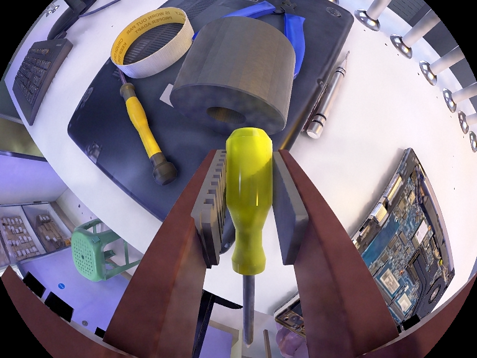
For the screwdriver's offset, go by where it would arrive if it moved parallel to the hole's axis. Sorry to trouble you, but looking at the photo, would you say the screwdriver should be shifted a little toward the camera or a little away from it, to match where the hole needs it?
away
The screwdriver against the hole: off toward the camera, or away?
toward the camera
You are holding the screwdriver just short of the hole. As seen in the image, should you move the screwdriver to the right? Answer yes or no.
No
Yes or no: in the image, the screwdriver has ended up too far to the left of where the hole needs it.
No
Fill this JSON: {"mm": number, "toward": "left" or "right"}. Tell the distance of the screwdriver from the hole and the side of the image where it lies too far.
{"mm": 12, "toward": "right"}
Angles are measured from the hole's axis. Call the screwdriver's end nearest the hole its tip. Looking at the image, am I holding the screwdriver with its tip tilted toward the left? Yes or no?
Yes
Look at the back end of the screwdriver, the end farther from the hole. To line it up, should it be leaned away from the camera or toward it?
Away
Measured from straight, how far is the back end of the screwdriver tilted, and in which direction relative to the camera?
2°, toward the camera
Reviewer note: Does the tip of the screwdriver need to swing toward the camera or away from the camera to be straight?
The tip needs to swing 2° toward the camera.
